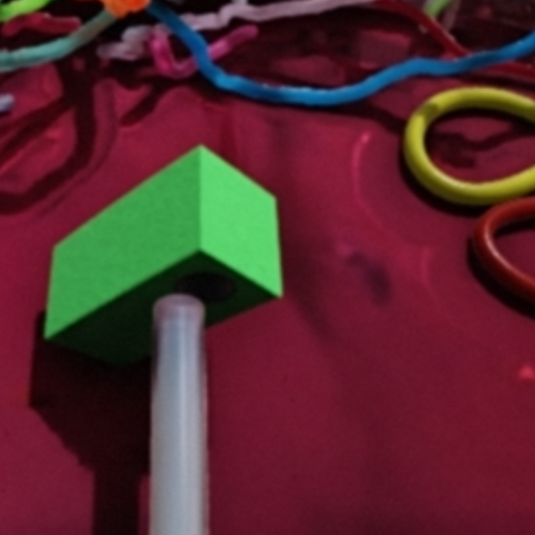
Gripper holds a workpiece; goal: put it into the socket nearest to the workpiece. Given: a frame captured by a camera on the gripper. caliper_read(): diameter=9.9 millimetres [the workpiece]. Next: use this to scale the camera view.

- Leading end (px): (178, 308)
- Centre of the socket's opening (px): (205, 288)
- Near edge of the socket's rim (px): (205, 273)
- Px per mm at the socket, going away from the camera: 2.6
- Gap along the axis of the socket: 3.8 mm
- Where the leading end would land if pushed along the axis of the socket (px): (178, 292)
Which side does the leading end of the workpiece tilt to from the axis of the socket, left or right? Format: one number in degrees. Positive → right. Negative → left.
-1
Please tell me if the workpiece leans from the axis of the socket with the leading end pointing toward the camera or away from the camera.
Away
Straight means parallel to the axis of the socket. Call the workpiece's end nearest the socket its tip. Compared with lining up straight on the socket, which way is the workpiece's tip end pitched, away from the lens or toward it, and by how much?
Away from the lens, 5°
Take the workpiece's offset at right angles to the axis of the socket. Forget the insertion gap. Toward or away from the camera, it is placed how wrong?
Too far away from the camera
